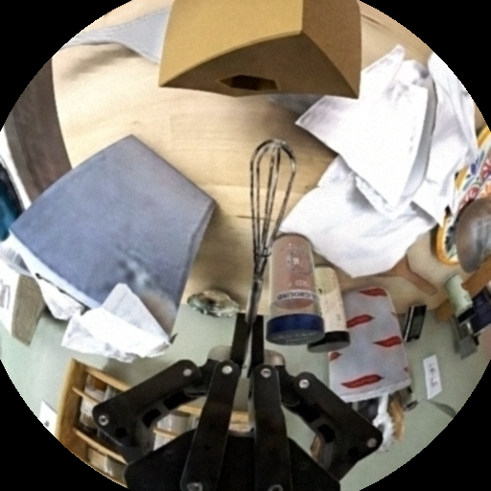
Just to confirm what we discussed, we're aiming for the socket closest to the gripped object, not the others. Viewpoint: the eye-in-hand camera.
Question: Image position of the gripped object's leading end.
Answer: (277, 139)
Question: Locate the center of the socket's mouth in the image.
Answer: (249, 83)
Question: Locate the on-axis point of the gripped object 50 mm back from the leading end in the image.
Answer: (261, 254)
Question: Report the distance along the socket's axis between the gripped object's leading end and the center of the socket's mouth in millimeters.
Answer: 21 mm
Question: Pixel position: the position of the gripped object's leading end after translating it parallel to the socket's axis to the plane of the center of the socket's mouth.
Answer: (283, 87)
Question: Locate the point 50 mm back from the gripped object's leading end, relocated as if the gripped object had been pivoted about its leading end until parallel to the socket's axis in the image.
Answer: (261, 250)
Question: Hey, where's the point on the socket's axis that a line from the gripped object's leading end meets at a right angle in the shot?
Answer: (244, 135)
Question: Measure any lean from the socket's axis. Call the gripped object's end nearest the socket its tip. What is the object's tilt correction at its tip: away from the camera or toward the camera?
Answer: The tip needs 4° toward the camera.
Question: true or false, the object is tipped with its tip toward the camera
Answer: false
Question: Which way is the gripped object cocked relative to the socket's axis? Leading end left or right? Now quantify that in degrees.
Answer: 0°
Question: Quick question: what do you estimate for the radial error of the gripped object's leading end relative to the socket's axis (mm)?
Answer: 12 mm
